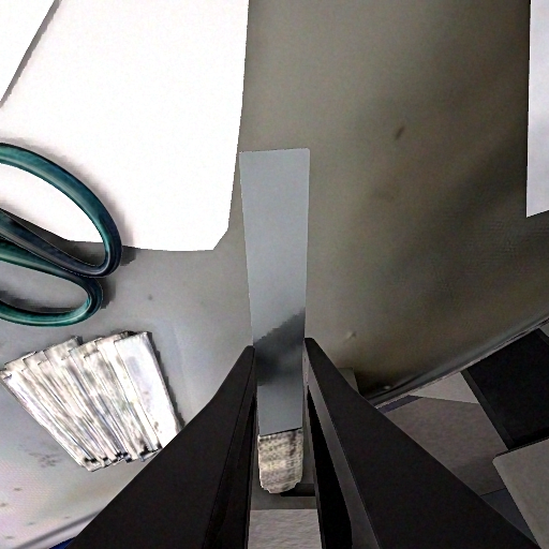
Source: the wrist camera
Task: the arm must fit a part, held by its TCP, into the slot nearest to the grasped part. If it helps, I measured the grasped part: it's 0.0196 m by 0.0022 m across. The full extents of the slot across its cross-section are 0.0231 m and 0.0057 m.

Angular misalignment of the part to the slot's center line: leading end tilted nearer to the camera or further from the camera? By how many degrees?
nearer, 1°

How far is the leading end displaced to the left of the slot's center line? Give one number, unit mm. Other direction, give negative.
+10.2

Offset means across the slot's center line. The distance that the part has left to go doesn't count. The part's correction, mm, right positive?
10.2 mm

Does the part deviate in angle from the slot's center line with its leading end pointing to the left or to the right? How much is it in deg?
left, 1°

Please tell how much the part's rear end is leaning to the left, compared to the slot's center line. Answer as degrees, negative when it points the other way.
-1

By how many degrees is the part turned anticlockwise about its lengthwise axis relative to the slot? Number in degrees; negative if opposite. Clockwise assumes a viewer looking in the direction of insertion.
+12

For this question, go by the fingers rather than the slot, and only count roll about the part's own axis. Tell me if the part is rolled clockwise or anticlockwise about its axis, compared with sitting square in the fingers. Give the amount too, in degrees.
anticlockwise, 12°

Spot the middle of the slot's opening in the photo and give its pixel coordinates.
[303, 489]

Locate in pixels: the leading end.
[281, 489]

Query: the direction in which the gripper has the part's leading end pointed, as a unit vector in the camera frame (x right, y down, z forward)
[0.02, 0.86, 0.51]

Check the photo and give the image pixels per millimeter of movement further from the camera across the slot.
2.3

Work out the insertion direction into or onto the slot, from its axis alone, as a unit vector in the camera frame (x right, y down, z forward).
[0.04, 0.85, 0.52]

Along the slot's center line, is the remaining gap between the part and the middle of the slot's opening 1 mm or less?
yes

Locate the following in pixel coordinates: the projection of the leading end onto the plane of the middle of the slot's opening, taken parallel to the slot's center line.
[281, 490]

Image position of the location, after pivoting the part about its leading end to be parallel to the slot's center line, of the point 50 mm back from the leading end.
[278, 423]
